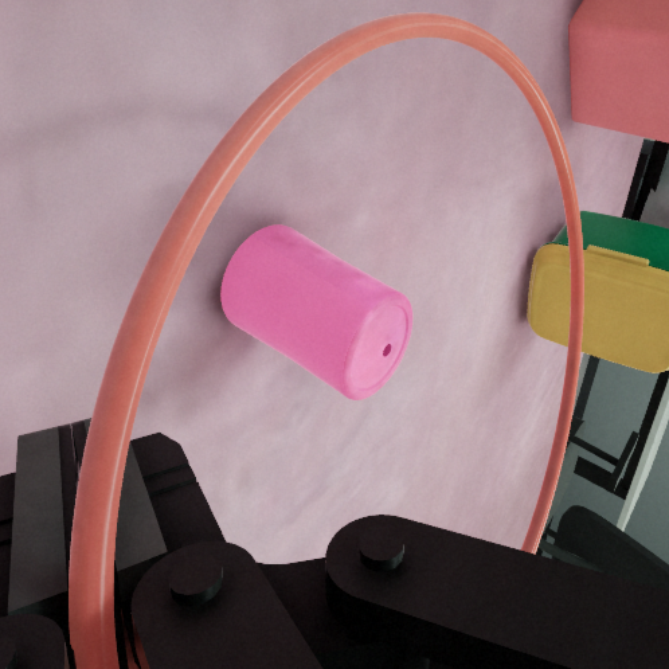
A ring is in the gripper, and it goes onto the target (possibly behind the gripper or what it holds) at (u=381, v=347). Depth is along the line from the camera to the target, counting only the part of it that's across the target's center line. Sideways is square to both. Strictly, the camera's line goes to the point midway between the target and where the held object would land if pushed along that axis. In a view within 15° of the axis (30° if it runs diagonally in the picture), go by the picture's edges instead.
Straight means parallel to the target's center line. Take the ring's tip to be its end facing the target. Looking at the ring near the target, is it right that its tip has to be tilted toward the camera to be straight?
Yes
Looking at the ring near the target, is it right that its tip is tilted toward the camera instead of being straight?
No
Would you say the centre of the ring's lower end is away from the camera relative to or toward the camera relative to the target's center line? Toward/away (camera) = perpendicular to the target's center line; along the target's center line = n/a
toward
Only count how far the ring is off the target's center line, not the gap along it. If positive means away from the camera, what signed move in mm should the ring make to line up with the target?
+11.5 mm
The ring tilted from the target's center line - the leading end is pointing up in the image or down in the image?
down
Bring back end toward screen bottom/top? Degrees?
Toward screen bottom, 11°
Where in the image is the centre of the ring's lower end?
(446, 396)
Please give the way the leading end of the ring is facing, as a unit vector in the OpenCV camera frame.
[-0.82, -0.09, 0.57]
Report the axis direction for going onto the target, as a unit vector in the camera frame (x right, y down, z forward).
[-0.81, -0.31, 0.49]
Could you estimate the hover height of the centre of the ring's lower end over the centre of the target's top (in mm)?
24.3 mm
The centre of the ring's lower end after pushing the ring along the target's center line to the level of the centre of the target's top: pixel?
(354, 347)
